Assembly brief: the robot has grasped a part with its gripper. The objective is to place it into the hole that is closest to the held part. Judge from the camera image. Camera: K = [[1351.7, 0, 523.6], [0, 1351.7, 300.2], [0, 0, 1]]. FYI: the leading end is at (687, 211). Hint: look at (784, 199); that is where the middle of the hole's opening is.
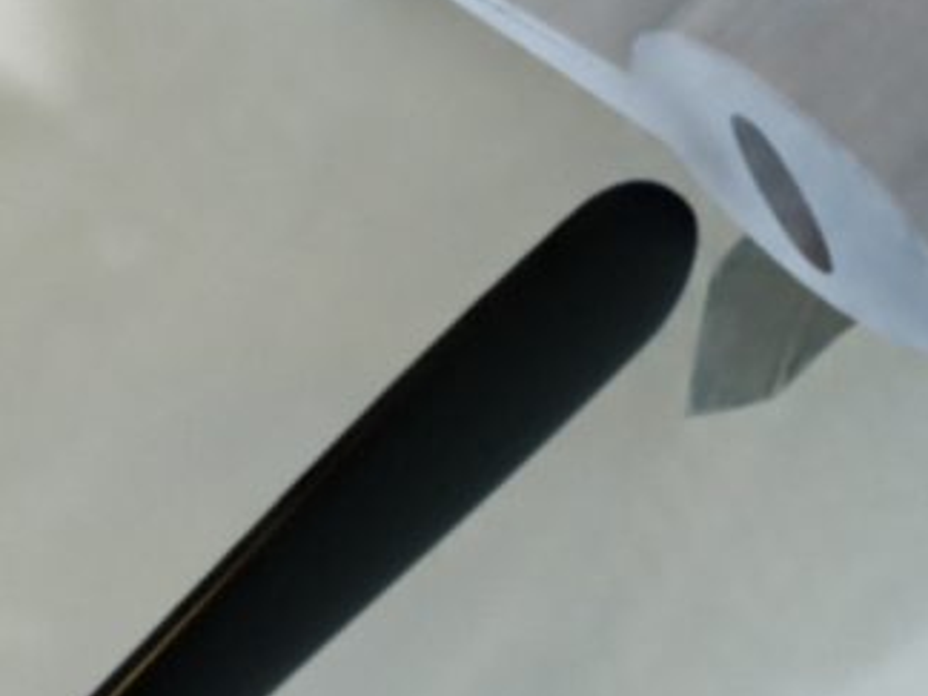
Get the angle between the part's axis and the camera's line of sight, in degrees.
68°
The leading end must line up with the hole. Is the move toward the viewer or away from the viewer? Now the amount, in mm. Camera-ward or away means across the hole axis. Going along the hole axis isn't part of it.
toward, 4 mm
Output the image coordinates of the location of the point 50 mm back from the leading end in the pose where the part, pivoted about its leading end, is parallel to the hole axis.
(285, 613)
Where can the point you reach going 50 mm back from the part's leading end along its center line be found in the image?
(268, 612)
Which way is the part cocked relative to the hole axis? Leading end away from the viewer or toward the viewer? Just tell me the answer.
away
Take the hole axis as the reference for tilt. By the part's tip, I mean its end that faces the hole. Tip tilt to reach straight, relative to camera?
9° toward the camera.
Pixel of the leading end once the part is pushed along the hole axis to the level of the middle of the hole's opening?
(732, 166)
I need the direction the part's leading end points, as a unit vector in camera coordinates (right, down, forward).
[0.71, -0.67, 0.24]
